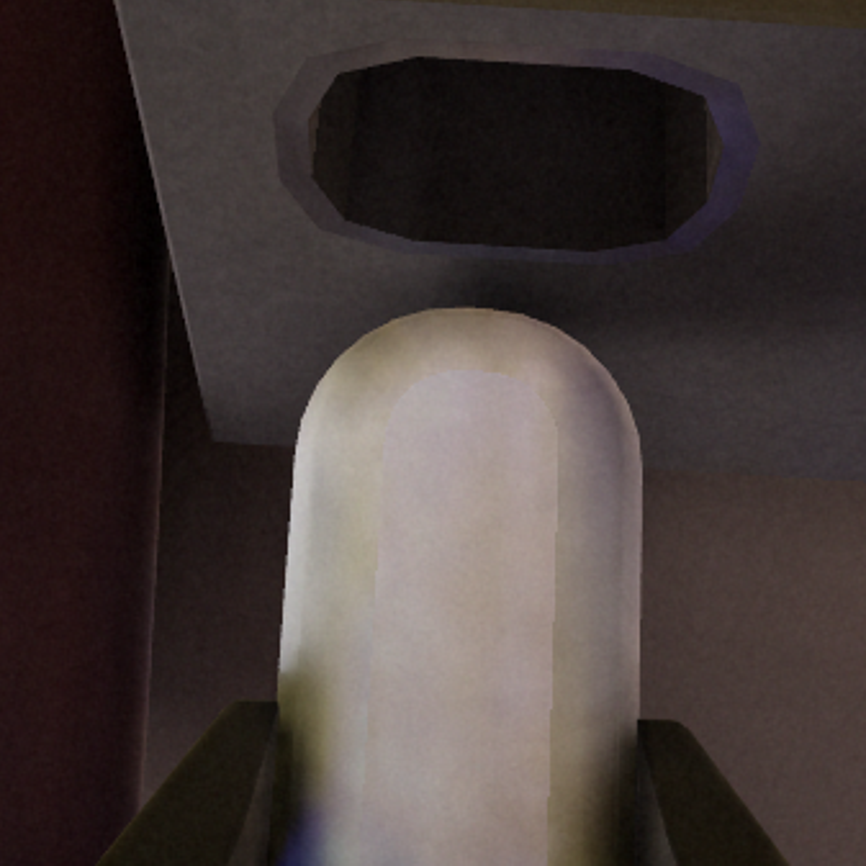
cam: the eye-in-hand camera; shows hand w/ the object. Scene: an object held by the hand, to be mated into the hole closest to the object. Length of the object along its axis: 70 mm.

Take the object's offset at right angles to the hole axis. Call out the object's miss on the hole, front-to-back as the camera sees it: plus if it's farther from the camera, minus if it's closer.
+14.7 mm

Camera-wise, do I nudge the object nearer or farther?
nearer

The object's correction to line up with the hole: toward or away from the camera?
Toward

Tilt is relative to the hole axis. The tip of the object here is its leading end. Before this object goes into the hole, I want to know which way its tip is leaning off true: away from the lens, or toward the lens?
Toward the lens

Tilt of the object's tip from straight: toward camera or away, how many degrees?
Toward, 12.9°

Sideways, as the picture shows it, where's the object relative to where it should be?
Too far left
